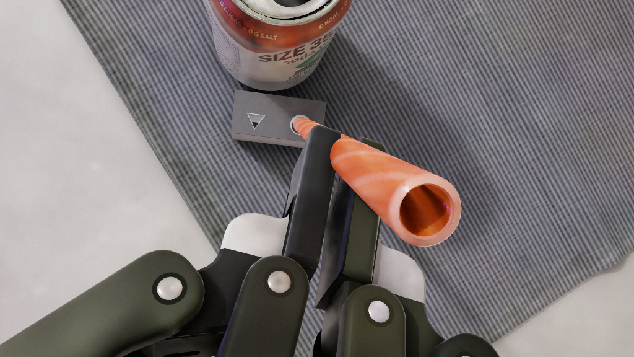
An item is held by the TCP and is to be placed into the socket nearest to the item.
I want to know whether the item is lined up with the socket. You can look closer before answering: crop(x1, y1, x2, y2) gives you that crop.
crop(250, 80, 350, 180)
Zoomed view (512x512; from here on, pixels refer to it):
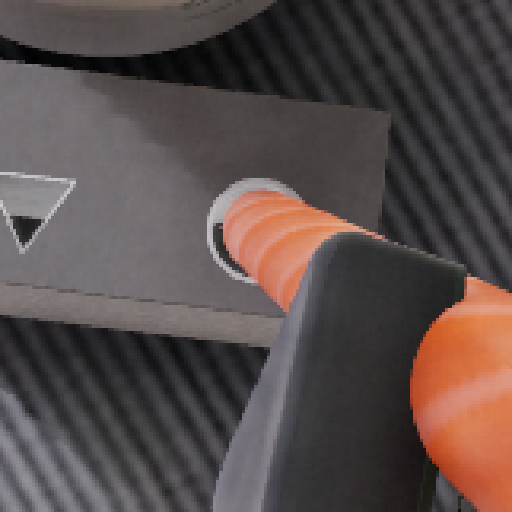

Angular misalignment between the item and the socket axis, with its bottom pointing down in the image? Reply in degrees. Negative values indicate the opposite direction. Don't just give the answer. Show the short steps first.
Bottom at (262, 230)
50 mm back along its center line: (299, 255)
If it were straight, that would be at (324, 165)
The difference has a component of 89.0 px down in the image
At about 11.52 px/mm, that's 89.0 / 11.52 = 7.7 mm
Its top leans asin(7.7 / 50) = 9° that way, so its bottom points up in the image
=> -9

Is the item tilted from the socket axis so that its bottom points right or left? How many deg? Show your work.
Bottom at (262, 230)
50 mm back along its center line: (299, 255)
If it were straight, that would be at (324, 165)
The difference has a component of 23.7 px left
At about 11.44 px/mm, that's 23.7 / 11.44 = 2.1 mm
Its top leans asin(2.1 / 50) = 2° that way, so its bottom points right
=> right, 2°

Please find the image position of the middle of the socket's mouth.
(259, 231)

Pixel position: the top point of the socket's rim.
(259, 183)

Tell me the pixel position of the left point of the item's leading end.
(221, 229)

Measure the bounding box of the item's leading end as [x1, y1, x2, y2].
[221, 188, 303, 271]

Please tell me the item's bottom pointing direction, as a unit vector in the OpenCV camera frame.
[-0.09, -0.14, 0.99]

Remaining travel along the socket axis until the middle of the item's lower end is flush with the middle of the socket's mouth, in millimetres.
Can't tell exactly from nearly end-on: probably 0 to 28 mm. A look from the side would settle it.

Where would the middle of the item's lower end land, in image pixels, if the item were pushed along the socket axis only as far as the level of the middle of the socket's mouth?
(260, 232)
